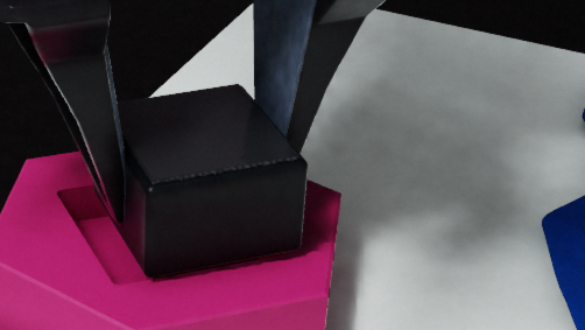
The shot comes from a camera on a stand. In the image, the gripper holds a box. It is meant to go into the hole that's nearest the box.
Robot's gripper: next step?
Move the box 8.0 mm to the left and 2.4 mm away from the viewer. Then push it straight in.
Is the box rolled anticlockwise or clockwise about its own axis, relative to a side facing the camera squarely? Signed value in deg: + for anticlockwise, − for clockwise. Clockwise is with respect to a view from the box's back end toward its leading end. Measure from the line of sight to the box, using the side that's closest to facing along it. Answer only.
22.0
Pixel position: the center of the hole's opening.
(167, 221)
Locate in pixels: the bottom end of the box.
(194, 221)
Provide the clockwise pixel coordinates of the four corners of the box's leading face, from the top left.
(91, 192), (237, 167), (302, 251), (146, 281)
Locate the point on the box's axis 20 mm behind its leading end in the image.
(196, 163)
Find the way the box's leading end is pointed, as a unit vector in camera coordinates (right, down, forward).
[-0.01, 0.82, 0.58]
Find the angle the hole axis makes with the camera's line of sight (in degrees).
58.5
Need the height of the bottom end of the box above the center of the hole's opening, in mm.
2.0
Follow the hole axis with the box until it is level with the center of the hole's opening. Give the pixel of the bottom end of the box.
(194, 227)
